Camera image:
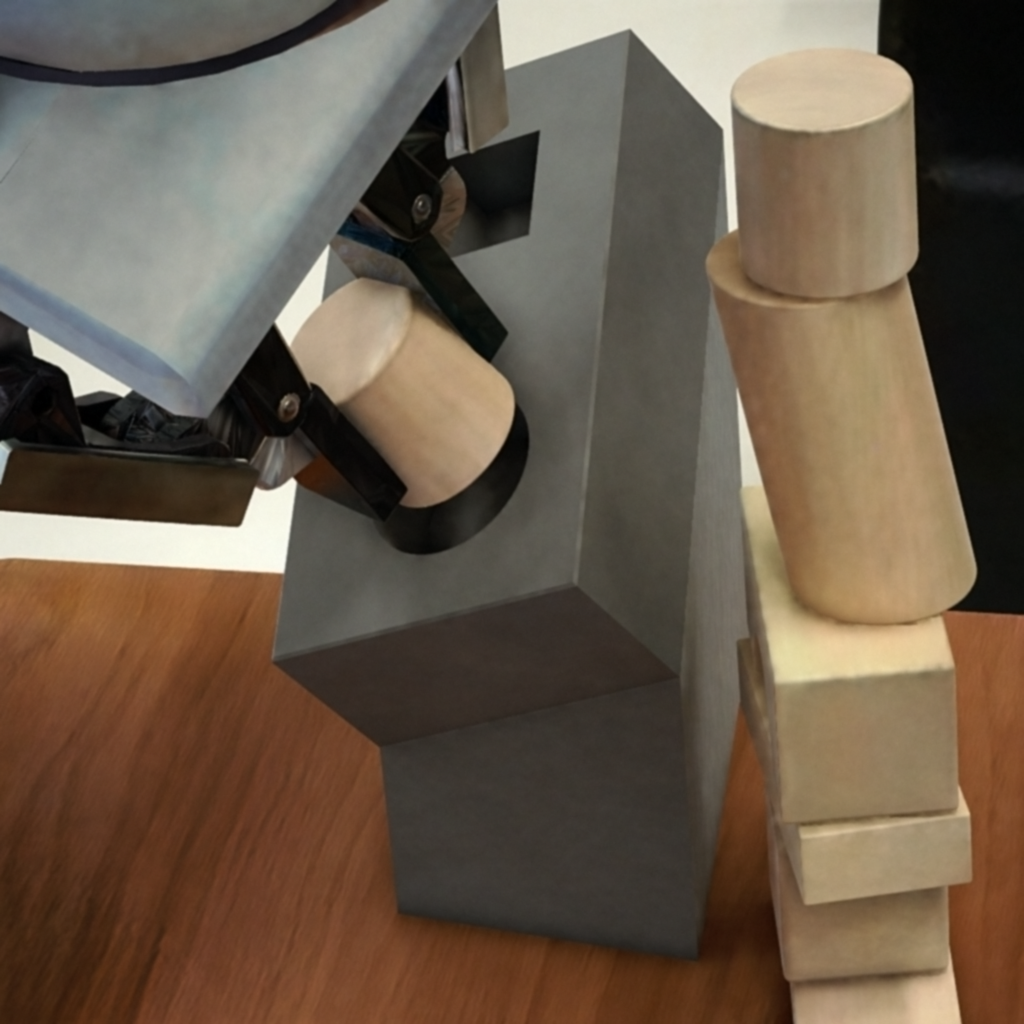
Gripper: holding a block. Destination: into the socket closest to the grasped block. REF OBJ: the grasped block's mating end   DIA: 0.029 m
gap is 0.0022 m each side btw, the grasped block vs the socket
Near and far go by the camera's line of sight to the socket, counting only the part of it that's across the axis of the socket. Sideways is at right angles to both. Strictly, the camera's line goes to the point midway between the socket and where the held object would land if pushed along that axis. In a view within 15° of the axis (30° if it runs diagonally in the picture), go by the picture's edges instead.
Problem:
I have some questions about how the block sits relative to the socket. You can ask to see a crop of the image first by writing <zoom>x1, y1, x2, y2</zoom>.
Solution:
<zoom>270, 250, 610, 590</zoom>
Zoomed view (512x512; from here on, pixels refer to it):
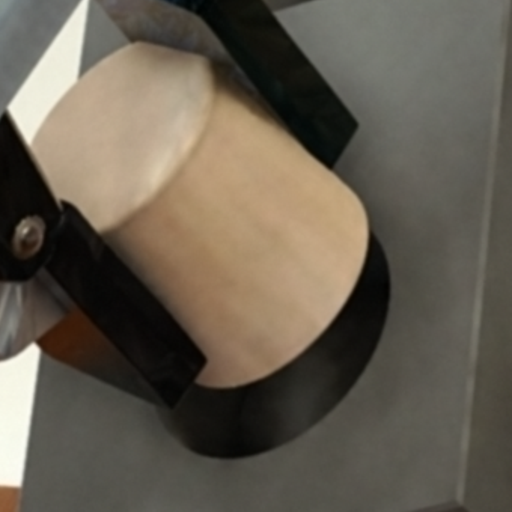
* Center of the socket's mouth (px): [269, 331]
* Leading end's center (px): [271, 286]
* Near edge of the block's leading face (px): [325, 333]
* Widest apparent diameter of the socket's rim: 288 px
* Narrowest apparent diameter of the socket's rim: 195 px
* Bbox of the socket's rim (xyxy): [151, 206, 389, 458]
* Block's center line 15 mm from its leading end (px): [191, 213]
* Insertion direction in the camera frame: [0.54, 0.48, 0.69]
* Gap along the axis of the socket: 2.7 mm
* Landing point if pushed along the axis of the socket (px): [284, 298]
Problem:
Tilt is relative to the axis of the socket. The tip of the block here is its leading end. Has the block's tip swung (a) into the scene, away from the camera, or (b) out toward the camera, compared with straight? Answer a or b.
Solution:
b
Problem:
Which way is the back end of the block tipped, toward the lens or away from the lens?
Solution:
Away from the lens
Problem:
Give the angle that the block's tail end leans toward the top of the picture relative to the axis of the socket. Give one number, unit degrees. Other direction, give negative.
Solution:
0.5
